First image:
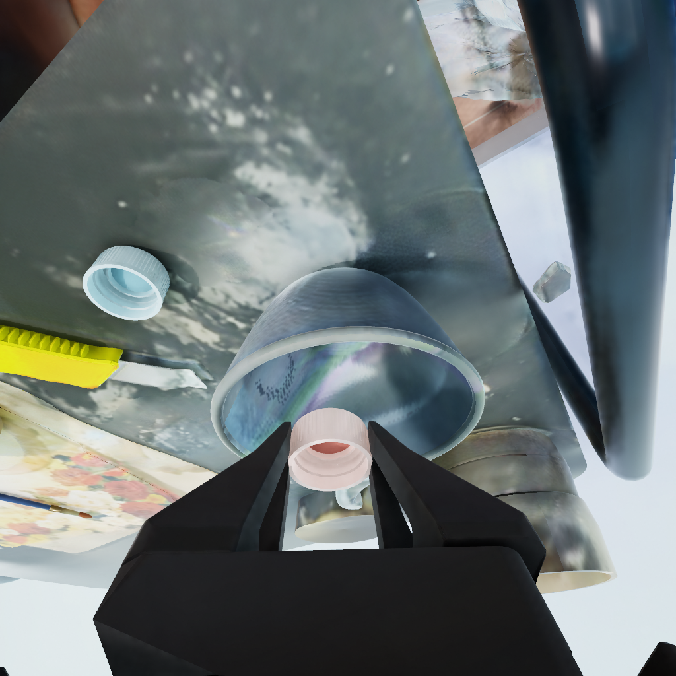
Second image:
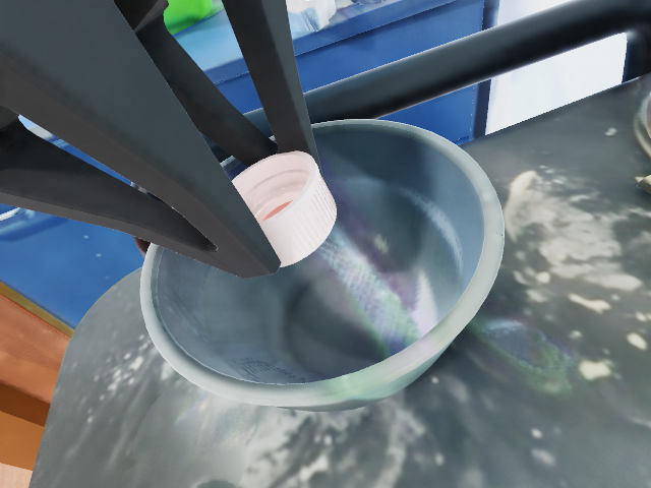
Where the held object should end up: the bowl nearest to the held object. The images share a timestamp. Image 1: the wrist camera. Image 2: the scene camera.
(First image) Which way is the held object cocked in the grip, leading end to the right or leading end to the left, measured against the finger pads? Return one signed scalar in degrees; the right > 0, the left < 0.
0

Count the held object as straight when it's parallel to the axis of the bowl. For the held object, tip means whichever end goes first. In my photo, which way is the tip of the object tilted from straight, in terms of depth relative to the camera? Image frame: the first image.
Away from the camera

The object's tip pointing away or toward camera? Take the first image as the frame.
away

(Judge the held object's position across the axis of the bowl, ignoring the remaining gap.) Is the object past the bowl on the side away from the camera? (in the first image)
No

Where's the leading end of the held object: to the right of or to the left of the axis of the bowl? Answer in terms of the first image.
Left

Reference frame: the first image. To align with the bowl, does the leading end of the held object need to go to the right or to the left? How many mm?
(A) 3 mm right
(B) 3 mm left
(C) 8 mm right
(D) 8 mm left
C
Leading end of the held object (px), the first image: (329, 432)
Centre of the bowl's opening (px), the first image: (349, 427)
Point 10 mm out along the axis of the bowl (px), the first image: (350, 450)
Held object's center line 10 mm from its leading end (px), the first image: (330, 453)
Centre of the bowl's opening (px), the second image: (307, 216)
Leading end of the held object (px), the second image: (290, 229)
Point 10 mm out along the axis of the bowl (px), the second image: (298, 192)
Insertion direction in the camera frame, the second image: [0.22, 0.65, 0.73]
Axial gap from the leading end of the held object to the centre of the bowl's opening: 3 mm
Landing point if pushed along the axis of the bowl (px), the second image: (293, 236)
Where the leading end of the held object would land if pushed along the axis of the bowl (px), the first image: (329, 426)

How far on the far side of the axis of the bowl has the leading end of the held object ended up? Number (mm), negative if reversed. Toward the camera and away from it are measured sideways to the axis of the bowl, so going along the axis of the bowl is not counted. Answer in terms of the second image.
-6
